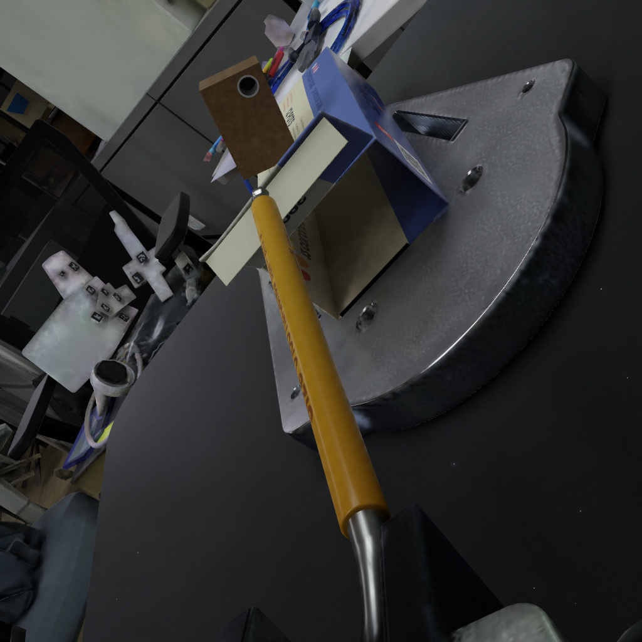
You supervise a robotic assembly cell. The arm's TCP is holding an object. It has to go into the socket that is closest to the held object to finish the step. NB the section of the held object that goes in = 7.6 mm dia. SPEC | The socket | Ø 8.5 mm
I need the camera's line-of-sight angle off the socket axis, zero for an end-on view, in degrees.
9 degrees
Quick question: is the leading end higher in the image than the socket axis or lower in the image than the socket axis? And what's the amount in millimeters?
Lower, 9.9 mm
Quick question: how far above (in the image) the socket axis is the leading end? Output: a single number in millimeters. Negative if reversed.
-9.9
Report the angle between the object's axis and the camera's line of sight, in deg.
21 degrees
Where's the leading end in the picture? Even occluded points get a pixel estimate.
(259,193)
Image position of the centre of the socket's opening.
(248,86)
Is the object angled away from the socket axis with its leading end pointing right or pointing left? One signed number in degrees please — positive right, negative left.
-2
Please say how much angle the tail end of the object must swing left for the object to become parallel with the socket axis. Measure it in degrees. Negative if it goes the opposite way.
2
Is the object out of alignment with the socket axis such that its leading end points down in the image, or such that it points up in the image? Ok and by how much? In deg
Up, 4 degrees
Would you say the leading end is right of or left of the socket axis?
Left
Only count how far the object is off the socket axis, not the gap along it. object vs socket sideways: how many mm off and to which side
4.8 mm, left
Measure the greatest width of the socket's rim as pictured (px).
19 px
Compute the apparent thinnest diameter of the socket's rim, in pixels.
18 px
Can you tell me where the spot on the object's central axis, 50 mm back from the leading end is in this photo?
(281,262)
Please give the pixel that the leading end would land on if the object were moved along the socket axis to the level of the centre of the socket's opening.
(238,108)
